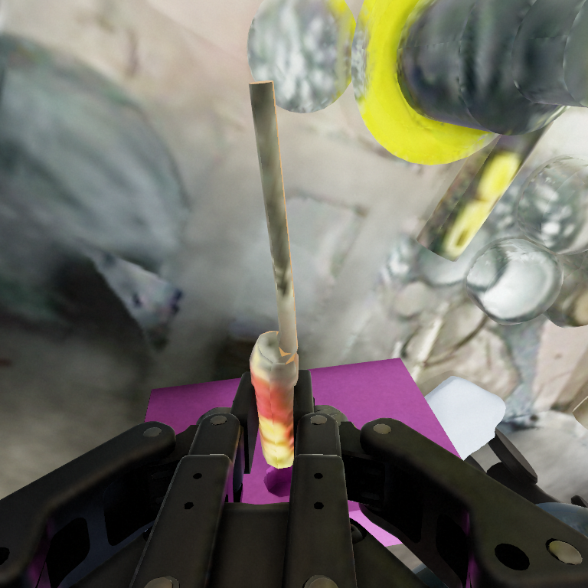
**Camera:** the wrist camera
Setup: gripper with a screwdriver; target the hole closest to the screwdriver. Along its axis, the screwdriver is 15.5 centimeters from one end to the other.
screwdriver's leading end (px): [281, 450]
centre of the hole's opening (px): [283, 478]
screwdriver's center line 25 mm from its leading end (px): [278, 419]
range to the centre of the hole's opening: 21.9 cm
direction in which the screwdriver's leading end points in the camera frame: [0.04, 0.78, 0.62]
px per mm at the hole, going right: 2.0
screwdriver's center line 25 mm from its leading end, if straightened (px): [278, 412]
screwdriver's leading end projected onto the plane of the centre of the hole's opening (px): [283, 482]
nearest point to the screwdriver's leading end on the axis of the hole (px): [280, 446]

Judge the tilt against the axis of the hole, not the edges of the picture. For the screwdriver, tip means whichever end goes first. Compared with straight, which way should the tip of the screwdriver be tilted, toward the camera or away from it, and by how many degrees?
Toward the camera, 8°

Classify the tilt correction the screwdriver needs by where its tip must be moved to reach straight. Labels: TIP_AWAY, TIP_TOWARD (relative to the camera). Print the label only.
TIP_TOWARD

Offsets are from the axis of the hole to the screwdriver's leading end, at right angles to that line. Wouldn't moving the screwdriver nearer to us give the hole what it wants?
No

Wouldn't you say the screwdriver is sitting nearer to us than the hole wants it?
Yes
